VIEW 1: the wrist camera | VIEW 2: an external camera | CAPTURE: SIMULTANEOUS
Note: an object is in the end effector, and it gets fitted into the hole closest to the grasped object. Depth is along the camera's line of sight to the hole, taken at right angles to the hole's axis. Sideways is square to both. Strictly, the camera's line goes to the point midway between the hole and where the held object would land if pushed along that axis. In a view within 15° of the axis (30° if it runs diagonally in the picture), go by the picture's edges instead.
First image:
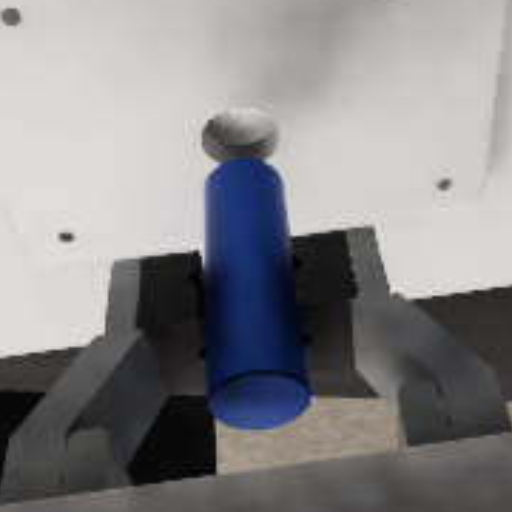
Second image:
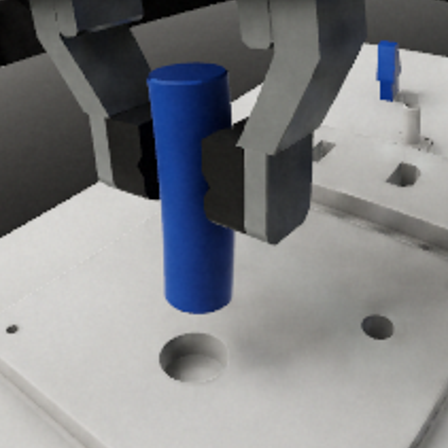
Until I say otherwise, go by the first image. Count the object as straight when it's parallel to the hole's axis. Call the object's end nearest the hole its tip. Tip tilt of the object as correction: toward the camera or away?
As correction, the tip should be tilted 4° toward the camera.

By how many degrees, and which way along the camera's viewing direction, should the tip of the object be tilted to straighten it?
4° toward the camera

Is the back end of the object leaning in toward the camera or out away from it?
toward

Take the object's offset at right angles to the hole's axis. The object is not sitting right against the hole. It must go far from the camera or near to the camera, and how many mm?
Far from the camera, by 2 mm.
